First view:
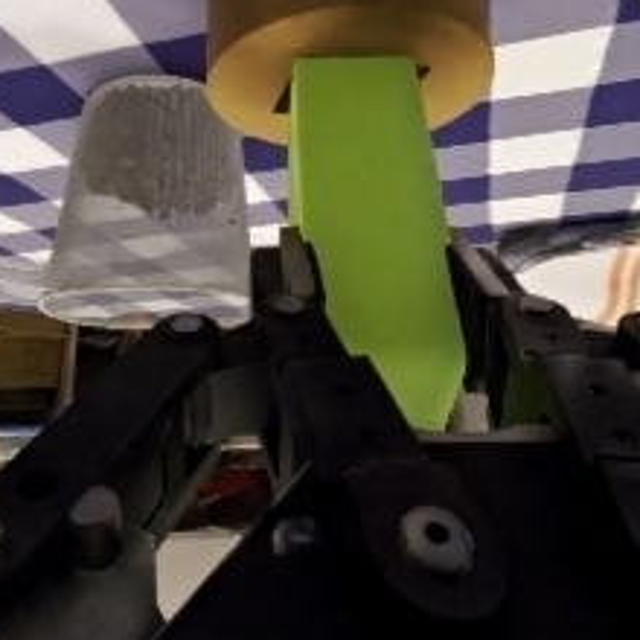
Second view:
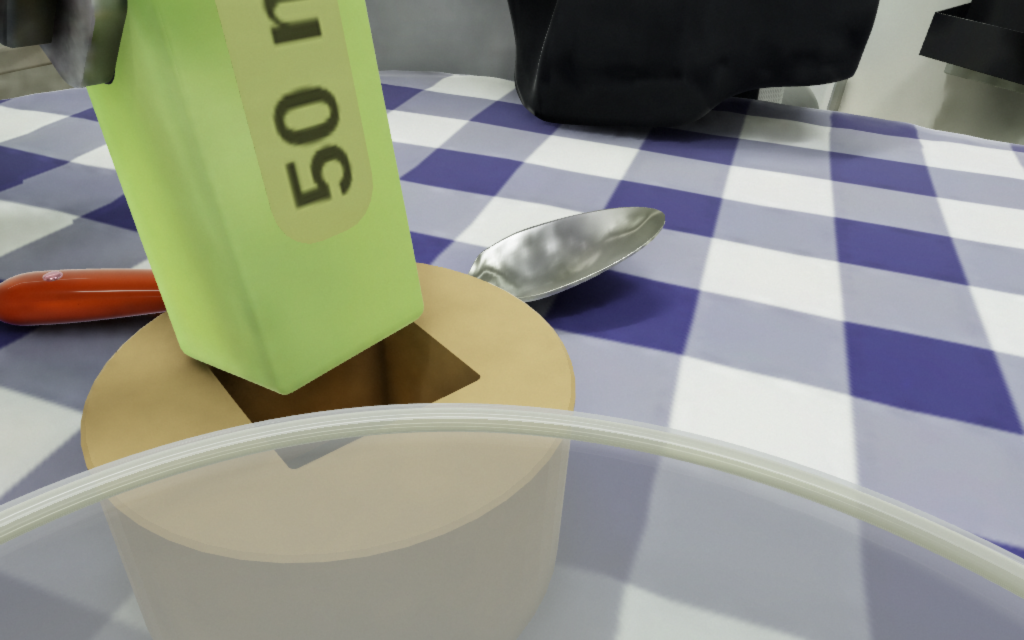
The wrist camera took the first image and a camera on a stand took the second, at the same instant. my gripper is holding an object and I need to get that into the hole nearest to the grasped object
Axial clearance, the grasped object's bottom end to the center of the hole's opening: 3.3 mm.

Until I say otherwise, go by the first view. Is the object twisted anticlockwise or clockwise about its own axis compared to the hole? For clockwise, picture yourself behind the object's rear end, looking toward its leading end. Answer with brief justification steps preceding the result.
Across its leading end, its midline runs from (292, 89) to (401, 89)
Matched to the hole, that would run from (294, 82) to (398, 96)
So it's rolled about 11° anticlockwise
Answer: Anticlockwise

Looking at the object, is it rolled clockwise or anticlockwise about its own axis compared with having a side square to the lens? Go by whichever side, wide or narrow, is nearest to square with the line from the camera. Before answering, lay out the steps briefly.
Across its leading end, its midline runs from (292, 89) to (401, 89)
Square to the camera, that would run from (293, 96) to (402, 82)
So it's rolled about 12° clockwise
Answer: Clockwise

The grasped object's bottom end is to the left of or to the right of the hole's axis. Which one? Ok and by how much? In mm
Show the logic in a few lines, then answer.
Leading end at (347, 89), hole at (347, 91)
Gap along the axis ≈ 3.3 mm
Pushed straight in, it lands at (346, 79)
Its miss has a component of 0.2 px to the left
Scale that way ≈ 3.49 px/mm
Offset = 0.2 / 3.49 = 0.1 mm
Answer: 0.1 mm left

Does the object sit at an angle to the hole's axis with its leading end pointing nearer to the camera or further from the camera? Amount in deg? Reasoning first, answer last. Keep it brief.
If it were straight, the object would be seen about 61° from end-on
It's seen about 50° from end-on
Its rear end leans 61 - 50 = 11° nearer to the camera, so its leading end points further from the camera
Answer: 11 degrees further

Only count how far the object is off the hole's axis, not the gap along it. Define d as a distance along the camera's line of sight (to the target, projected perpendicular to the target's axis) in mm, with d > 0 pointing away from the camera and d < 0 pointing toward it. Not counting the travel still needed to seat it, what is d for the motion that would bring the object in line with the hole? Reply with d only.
7.2

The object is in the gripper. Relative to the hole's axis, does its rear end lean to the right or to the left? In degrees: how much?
2 degrees right

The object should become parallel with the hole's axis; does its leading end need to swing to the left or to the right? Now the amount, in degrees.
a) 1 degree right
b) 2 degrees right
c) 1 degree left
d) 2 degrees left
b

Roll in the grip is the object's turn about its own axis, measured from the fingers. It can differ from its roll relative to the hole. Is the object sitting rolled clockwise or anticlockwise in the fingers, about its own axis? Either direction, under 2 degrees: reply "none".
none

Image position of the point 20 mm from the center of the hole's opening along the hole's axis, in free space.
(352, 153)

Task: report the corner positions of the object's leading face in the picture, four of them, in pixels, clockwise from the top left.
(295, 53), (411, 53), (391, 121), (289, 121)

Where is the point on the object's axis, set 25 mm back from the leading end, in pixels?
(355, 162)

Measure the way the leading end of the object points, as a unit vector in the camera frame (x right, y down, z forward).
[0.00, -0.82, 0.58]

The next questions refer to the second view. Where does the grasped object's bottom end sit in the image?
(308, 340)

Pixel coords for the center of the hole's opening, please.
(342, 368)

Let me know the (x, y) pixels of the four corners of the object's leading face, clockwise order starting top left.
(186, 361), (323, 293), (425, 321), (286, 404)

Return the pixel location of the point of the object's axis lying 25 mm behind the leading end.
(272, 207)

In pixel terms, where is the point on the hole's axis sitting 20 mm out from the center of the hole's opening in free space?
(332, 269)

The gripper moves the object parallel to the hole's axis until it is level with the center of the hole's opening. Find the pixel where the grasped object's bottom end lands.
(310, 355)
